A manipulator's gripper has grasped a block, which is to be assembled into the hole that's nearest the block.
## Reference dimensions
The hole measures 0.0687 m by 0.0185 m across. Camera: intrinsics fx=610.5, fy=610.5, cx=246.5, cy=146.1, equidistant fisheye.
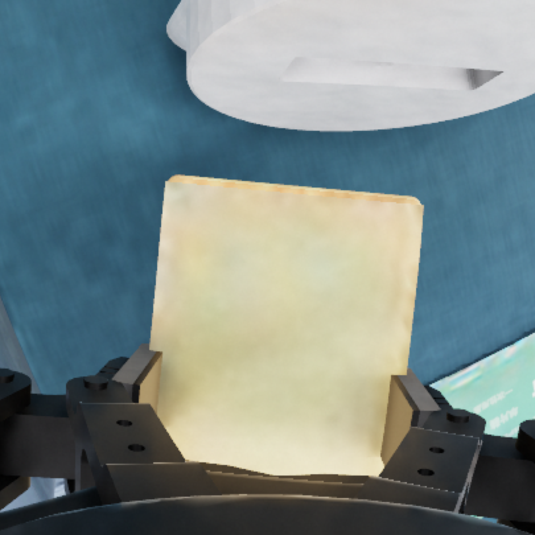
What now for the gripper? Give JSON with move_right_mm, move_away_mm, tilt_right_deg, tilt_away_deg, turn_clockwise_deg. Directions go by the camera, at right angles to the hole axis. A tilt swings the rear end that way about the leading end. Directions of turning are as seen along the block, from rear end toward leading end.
{"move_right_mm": 31.1, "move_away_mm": 11.8, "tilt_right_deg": 10, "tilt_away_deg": -6, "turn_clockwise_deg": 16}
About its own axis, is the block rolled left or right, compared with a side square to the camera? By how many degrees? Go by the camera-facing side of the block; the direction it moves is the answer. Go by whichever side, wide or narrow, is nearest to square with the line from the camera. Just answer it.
1° right
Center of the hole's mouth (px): (395, 75)
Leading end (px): (295, 184)
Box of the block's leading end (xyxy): [170, 170, 421, 197]
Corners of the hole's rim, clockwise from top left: (295, 56), (504, 71), (473, 90), (276, 81)
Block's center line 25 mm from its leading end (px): (286, 277)
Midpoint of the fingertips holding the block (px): (272, 395)
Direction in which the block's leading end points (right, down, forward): [0.10, -0.99, 0.12]
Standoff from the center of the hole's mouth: 0.0326 m
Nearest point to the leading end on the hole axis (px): (407, 182)
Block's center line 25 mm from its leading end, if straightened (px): (301, 277)
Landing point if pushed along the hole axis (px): (287, 71)
